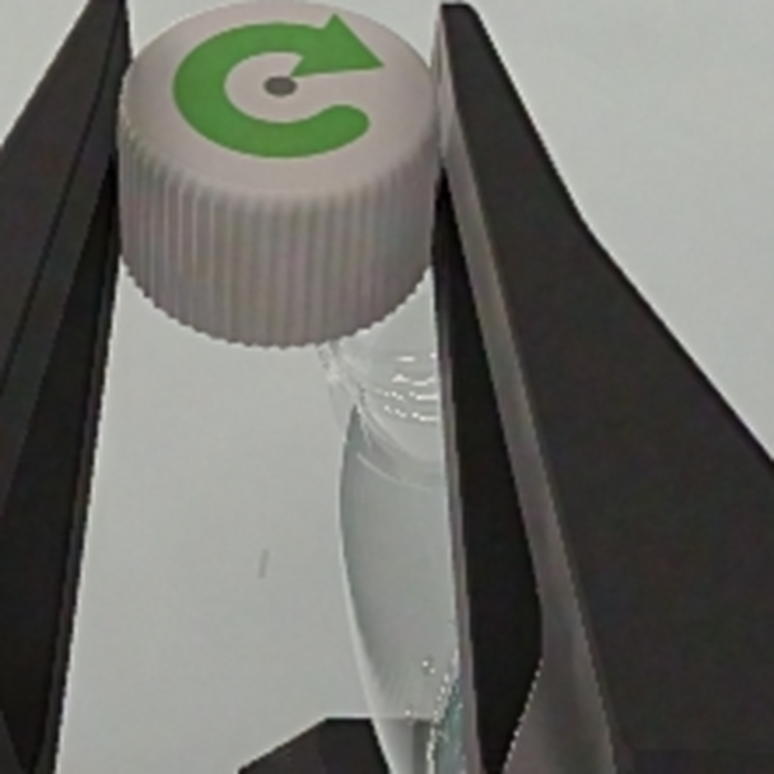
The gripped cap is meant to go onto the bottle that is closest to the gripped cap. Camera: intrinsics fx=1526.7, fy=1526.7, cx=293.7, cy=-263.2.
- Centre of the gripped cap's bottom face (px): x=276, y=224
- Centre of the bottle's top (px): x=423, y=248
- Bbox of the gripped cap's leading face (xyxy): [117, 121, 434, 349]
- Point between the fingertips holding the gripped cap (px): x=281, y=36
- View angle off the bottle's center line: 44°
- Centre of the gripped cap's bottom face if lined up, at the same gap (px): x=384, y=160
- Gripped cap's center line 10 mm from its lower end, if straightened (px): x=240, y=153
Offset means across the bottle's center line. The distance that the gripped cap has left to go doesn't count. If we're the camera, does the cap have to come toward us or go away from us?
away from us
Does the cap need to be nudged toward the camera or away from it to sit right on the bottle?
Away from it
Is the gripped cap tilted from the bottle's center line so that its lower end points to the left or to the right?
Left
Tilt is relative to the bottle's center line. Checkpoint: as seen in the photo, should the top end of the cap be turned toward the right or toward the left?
left
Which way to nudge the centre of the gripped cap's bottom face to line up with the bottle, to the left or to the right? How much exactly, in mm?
12.5 mm right
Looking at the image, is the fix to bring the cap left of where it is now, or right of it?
The fix is to bring it right.
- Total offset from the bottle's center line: 12.5 mm
